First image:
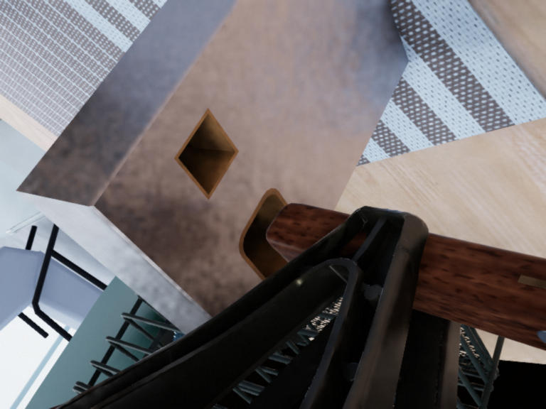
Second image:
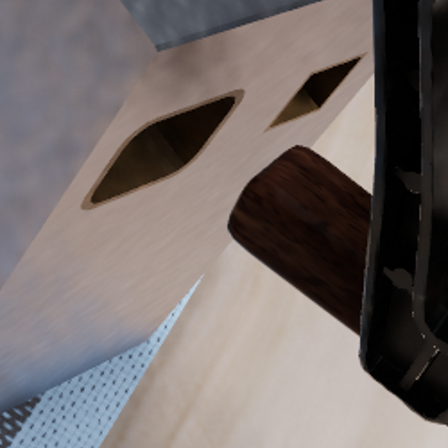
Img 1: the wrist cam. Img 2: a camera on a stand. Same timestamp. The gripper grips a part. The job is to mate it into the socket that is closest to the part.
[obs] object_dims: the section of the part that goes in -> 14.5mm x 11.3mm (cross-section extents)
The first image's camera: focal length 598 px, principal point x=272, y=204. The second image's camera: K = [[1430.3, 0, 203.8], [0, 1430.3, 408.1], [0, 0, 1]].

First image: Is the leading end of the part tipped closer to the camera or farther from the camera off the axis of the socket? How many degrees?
farther, 15°
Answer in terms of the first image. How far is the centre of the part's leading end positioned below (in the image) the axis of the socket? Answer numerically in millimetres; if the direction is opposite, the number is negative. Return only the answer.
-1.8
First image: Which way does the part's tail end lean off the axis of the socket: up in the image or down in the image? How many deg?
down, 3°
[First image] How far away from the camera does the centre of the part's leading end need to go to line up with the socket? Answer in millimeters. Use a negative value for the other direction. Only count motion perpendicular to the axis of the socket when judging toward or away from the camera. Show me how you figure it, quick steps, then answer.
The first image: leading end at x=290, y=235, socket at x=274, y=240
The second image: leading end at x=258, y=183, socket at x=163, y=150
Let g be the gap along the axis, d the offset away from the first image's camera, and s the offset downward in the first image
s ≈ -1.8 mm
In the first image it looks 3.3 mm out along the axis: 0.81 g + 0.59 d = 3.3
In the second image it looks 7.3 mm across the axis (right is positive): -0.95 d + 0.31 s = 7.3
Solving: g = 10.1 mm, d = -8.3 mm
Answer: +8.3
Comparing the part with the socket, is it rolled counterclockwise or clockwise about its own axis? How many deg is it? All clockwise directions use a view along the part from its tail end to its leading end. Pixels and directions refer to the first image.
counterclockwise, 1°
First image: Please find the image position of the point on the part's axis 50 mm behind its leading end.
x=491, y=291
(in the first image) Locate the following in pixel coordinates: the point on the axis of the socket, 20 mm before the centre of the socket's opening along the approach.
x=344, y=255
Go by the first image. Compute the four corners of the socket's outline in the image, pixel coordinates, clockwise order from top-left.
x=271, y=187, x=304, y=235, x=276, y=290, x=238, y=246
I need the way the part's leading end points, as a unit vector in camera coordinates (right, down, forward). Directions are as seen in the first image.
[-0.61, -0.13, 0.78]
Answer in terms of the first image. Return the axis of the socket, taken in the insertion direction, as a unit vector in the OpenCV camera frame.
[-0.79, -0.13, 0.60]
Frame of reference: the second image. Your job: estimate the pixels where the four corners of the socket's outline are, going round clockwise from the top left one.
x=137, y=129, x=245, y=90, x=186, y=168, x=81, y=210
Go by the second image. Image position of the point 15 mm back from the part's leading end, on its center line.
x=348, y=252
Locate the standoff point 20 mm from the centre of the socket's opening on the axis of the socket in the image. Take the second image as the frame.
x=254, y=270
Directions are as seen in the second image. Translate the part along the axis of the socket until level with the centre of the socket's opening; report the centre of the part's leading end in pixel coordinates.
x=212, y=124
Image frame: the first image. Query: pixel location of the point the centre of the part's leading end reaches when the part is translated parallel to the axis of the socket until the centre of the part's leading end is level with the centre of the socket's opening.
x=255, y=228
